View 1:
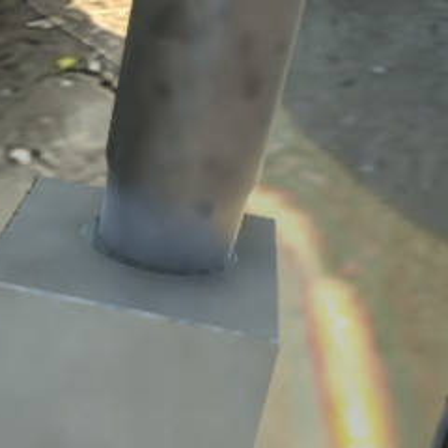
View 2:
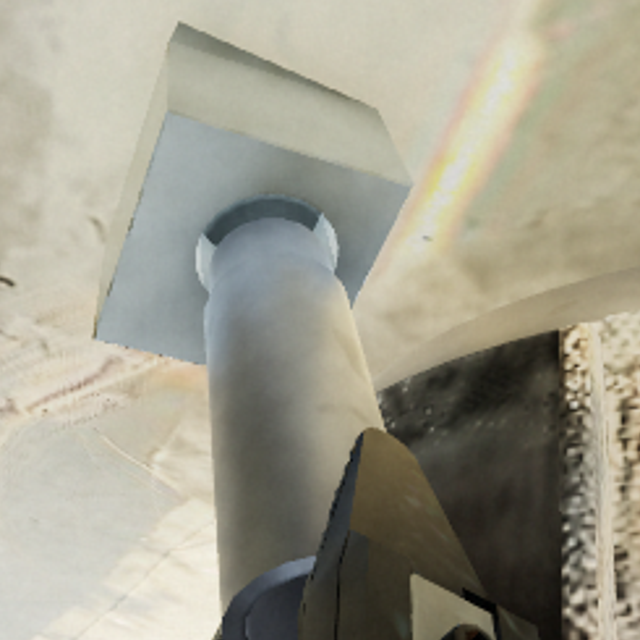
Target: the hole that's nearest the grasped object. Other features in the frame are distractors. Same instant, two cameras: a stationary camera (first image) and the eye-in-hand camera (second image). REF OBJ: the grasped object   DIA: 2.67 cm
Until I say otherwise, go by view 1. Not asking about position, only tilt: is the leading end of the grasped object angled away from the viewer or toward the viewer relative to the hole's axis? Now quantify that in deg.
1° away
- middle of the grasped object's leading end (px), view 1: [165, 239]
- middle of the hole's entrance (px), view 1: [159, 241]
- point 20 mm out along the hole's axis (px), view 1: [179, 137]
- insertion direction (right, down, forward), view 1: [-0.10, 0.90, 0.43]
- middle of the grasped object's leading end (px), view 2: [269, 269]
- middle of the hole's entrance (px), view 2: [267, 257]
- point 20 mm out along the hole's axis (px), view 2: [276, 317]
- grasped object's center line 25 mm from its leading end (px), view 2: [282, 350]
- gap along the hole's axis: 1.3 mm
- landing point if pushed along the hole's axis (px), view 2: [268, 266]
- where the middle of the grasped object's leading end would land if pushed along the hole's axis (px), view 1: [163, 246]

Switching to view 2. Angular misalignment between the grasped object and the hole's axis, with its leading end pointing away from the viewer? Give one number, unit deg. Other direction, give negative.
-1

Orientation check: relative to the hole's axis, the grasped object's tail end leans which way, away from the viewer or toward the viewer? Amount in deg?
1° away
